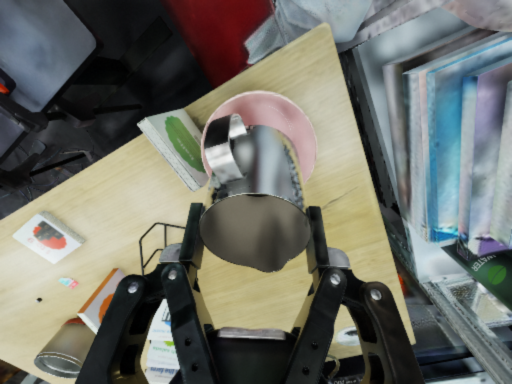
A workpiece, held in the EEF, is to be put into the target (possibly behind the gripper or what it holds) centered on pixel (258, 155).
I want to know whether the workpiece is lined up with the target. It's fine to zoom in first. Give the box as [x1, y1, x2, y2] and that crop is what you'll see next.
[160, 70, 400, 310]
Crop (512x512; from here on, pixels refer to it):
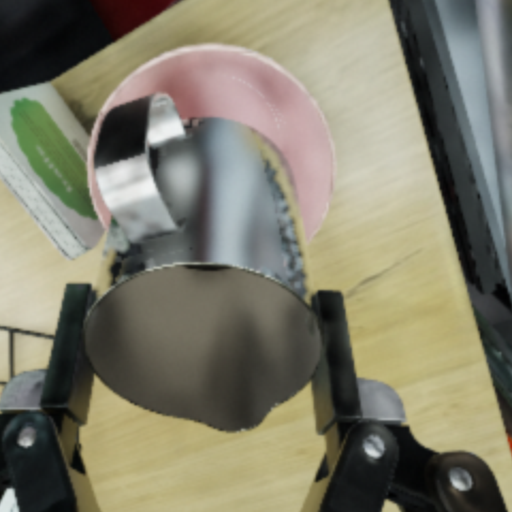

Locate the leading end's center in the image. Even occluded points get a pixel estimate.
(208, 203)

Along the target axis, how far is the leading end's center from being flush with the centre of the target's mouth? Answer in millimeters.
Hard to tell from this far: about 24 to 47 mm. A closer look would settle it.

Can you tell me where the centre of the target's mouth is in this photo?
(210, 183)

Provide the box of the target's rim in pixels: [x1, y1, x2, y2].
[90, 51, 332, 285]

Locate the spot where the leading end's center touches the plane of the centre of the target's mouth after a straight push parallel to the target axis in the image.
(209, 181)

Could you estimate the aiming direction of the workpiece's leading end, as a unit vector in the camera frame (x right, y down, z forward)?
[0.03, -0.63, 0.78]

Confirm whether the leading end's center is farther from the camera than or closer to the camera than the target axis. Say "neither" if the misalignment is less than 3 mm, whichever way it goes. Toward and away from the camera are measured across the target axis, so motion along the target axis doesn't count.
neither

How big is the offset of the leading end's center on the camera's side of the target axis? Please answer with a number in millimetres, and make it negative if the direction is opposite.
+0.7

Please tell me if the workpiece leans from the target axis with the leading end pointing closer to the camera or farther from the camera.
closer

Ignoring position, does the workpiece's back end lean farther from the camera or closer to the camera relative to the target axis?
farther

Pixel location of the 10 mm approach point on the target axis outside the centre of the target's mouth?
(210, 189)

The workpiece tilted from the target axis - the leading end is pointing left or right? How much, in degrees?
1° left

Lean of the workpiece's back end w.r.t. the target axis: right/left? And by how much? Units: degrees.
1° right
